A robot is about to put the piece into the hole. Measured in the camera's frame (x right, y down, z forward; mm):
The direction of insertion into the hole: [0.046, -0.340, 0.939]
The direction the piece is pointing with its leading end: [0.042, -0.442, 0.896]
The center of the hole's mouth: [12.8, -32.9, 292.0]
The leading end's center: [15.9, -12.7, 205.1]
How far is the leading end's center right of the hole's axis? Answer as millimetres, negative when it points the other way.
7.2

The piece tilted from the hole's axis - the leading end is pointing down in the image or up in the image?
up

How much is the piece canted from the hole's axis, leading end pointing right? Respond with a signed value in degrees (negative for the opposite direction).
-0.2

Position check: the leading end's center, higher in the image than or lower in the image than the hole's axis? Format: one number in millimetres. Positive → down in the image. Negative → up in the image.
-10.6
